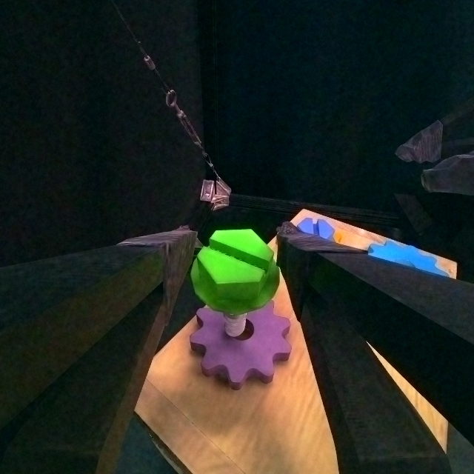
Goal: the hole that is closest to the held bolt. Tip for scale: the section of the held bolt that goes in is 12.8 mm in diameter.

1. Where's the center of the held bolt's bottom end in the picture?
(234, 326)

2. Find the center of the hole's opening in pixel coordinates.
(241, 328)

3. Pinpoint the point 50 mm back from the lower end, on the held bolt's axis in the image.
(235, 270)

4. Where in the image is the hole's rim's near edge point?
(241, 340)

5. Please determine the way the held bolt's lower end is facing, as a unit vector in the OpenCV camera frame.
[-0.01, 0.68, 0.74]

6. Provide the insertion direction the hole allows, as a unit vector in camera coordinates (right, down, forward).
[-0.02, 0.79, 0.61]

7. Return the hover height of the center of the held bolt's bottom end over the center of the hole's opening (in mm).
3.5 mm

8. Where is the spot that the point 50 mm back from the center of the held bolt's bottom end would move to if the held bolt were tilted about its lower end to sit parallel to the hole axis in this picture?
(236, 254)

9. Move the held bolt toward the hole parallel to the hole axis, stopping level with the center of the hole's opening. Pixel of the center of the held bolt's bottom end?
(234, 330)

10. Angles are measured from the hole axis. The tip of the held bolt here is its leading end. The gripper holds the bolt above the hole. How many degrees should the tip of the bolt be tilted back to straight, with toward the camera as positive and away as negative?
+10°
